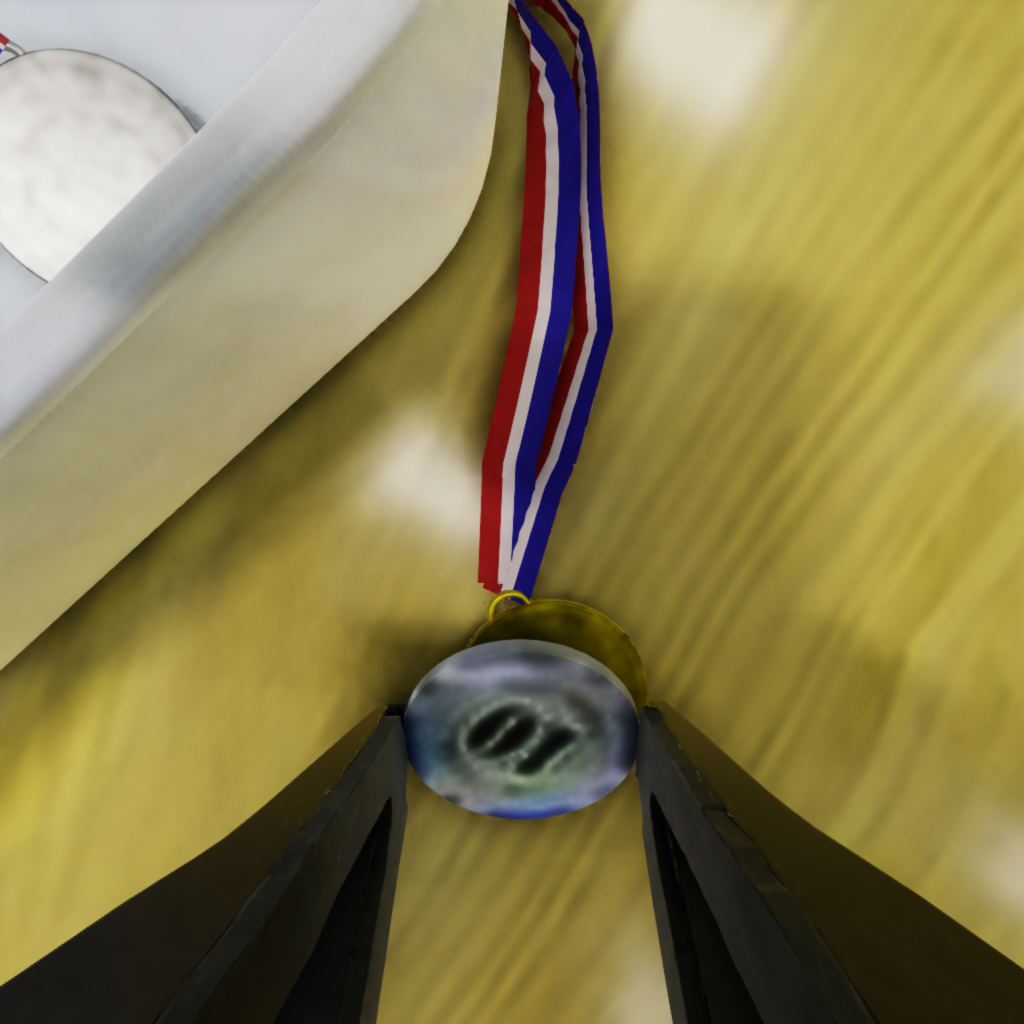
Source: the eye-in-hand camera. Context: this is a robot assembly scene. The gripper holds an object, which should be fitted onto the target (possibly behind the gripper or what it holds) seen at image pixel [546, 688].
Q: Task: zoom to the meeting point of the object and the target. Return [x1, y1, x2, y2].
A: [320, 530, 730, 940]
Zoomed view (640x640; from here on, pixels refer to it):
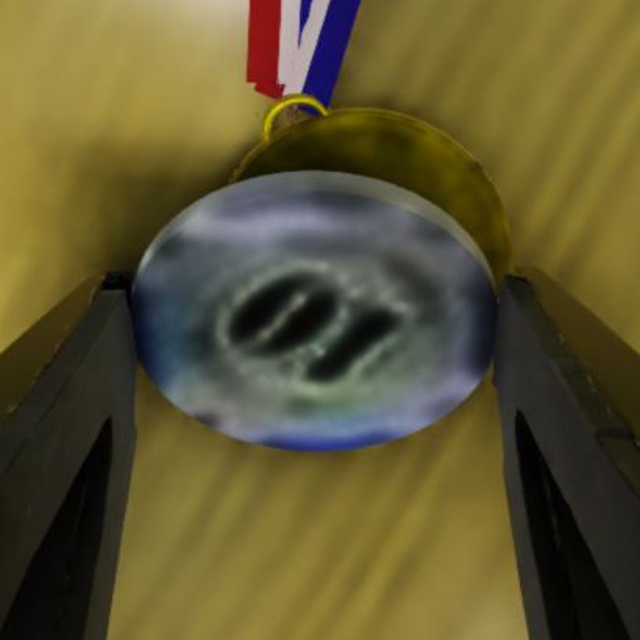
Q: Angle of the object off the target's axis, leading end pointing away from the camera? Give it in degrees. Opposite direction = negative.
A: -21
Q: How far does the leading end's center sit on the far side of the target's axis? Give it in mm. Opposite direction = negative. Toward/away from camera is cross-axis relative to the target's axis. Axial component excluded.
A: +3
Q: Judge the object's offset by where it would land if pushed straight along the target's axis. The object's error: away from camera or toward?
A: Away from the camera.
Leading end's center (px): (313, 310)
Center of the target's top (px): (353, 248)
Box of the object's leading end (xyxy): [133, 169, 495, 427]
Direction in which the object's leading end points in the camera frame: [0.02, -0.45, 0.89]
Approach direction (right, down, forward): [0.04, -0.10, 0.99]
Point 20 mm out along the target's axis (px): (358, 337)
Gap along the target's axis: 9 mm
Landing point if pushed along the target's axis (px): (315, 274)
